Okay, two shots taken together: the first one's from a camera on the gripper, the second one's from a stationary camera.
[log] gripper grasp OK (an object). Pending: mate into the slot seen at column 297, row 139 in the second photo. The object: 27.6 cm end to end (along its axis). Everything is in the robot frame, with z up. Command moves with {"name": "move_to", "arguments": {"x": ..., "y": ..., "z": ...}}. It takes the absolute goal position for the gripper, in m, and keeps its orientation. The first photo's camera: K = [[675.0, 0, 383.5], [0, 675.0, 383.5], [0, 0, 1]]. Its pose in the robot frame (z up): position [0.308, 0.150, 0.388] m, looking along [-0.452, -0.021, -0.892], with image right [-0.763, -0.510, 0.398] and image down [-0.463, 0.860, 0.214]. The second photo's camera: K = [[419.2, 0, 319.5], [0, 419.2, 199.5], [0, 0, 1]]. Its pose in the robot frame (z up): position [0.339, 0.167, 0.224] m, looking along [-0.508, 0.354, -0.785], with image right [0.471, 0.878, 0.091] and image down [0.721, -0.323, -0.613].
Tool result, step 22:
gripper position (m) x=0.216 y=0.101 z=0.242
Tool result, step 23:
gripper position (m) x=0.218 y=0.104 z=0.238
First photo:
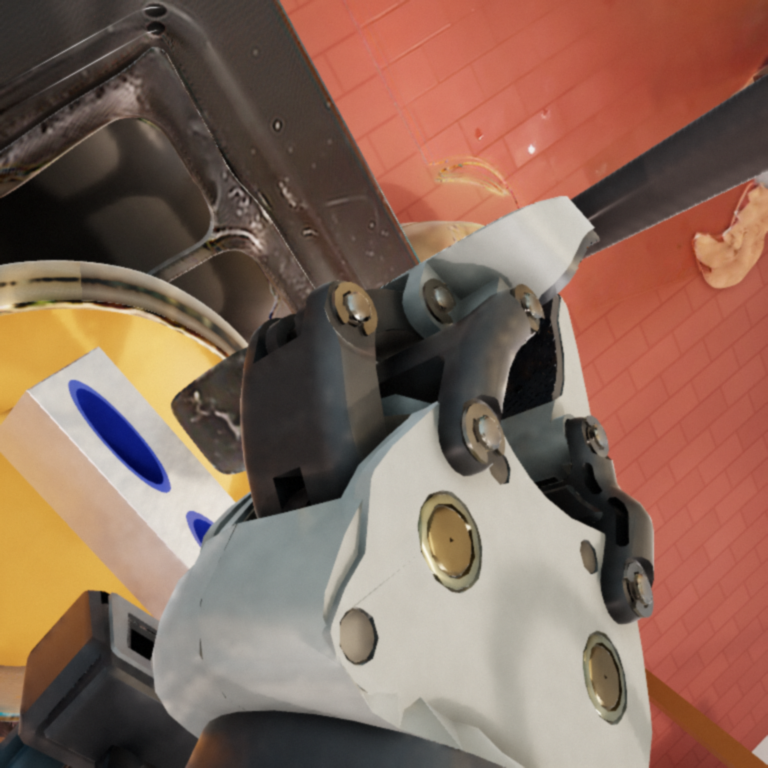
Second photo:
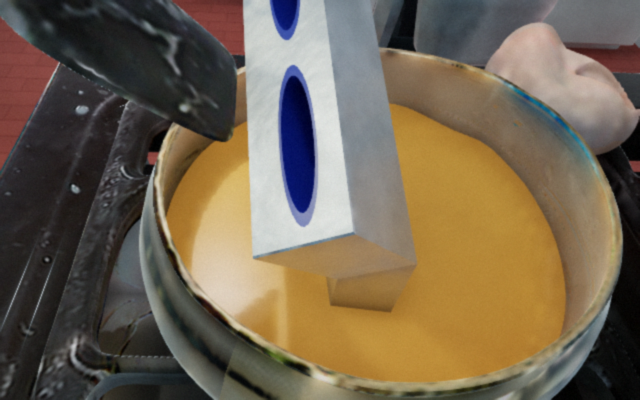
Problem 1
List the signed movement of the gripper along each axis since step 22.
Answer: x=0.002 y=0.003 z=-0.004

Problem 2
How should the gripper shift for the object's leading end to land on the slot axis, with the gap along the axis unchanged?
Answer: {"name": "move_to", "arguments": {"x": 0.242, "y": 0.110, "z": 0.243}}

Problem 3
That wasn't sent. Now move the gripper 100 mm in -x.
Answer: {"name": "move_to", "arguments": {"x": 0.118, "y": 0.104, "z": 0.238}}
